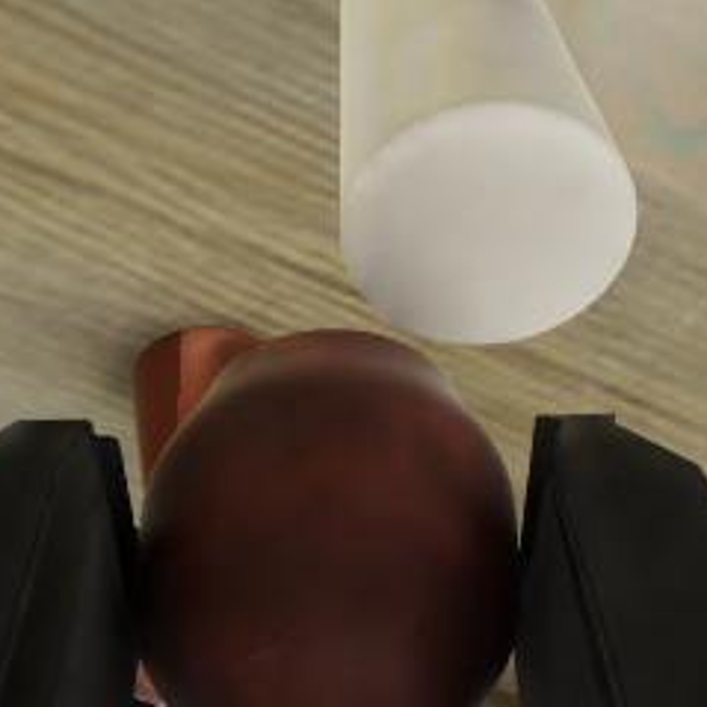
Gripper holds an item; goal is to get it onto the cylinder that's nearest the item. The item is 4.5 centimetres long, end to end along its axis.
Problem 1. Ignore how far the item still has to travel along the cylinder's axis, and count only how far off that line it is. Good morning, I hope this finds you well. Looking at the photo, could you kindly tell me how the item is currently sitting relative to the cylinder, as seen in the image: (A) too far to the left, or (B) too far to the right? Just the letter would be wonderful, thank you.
A

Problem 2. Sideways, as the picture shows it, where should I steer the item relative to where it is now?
Further right

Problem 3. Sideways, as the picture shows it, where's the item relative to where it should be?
Too far left

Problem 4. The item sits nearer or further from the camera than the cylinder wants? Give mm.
Further, 14.1 mm.
